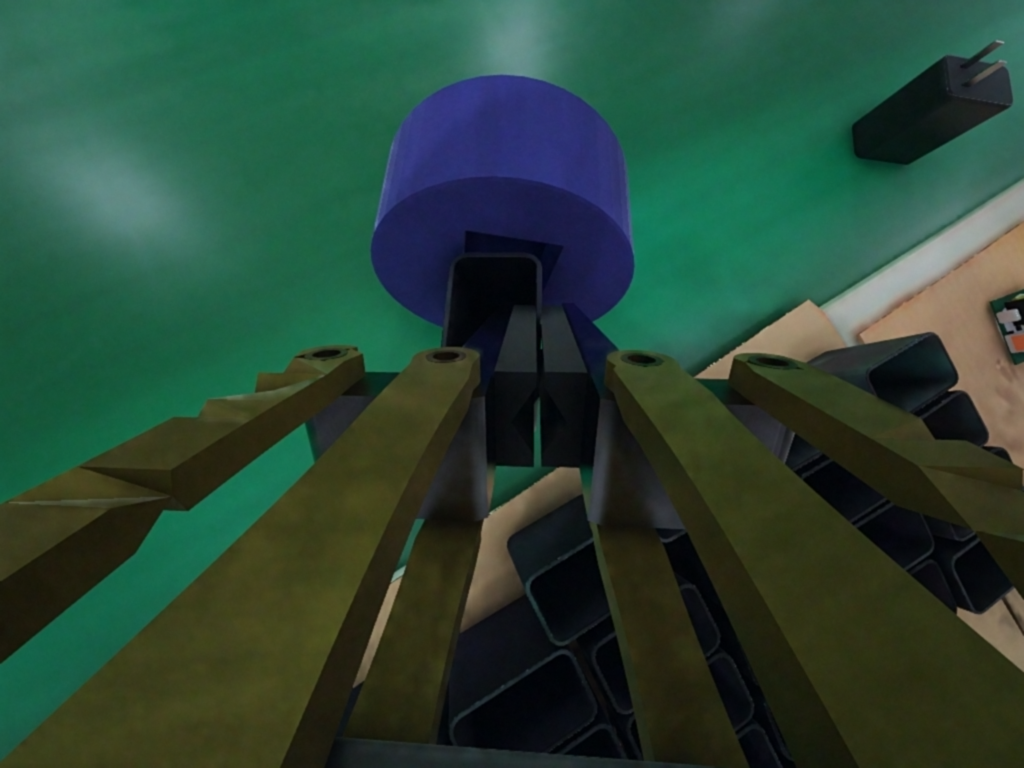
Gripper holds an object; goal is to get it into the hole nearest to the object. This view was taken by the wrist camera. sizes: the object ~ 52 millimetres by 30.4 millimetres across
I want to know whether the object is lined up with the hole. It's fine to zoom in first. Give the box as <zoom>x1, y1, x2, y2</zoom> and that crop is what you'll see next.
<zoom>410, 210, 600, 400</zoom>
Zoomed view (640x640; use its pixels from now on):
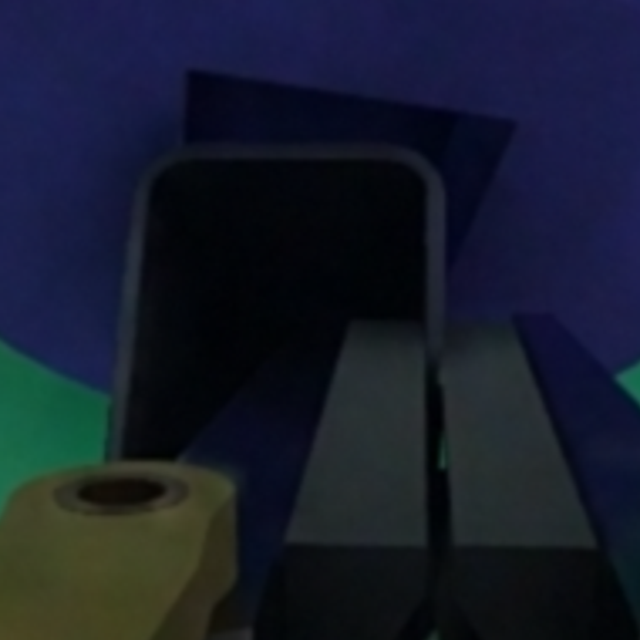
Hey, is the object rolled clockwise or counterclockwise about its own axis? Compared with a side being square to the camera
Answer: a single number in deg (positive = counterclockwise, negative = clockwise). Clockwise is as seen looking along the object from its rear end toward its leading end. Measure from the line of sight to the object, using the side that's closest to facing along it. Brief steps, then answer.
Across its leading end, its midline runs from (199, 284) to (419, 286)
Square to the camera, that would run from (198, 278) to (418, 292)
So it's rolled about 6° counterclockwise
Answer: 6
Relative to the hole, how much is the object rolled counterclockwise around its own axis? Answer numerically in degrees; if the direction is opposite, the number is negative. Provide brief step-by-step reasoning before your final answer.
Across its leading end, its midline runs from (199, 284) to (419, 286)
Matched to the hole, that would run from (198, 271) to (416, 299)
So it's rolled about 12° counterclockwise
Answer: 12
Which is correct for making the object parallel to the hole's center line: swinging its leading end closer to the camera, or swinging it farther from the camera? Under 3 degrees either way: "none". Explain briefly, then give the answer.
If it were straight, the object would be seen about 57° from end-on
It's seen about 58° from end-on
Its rear end leans 58 - 57 = 1° farther from the camera, so its leading end points closer to the camera
Answer: none
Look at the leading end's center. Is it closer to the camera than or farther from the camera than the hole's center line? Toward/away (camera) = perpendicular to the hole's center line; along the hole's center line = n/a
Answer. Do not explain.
farther
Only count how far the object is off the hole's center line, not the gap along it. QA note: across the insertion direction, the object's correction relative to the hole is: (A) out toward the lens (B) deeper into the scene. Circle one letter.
A
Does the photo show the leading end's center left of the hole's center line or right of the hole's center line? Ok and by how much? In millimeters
0.2 mm left
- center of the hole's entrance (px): (312, 255)
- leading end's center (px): (309, 285)
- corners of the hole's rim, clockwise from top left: (183, 68), (519, 120), (400, 381), (163, 352)
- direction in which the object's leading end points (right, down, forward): [0.04, -0.95, 0.31]
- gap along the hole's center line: 2.0 mm
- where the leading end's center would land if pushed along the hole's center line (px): (309, 270)
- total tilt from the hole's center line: 1 degree
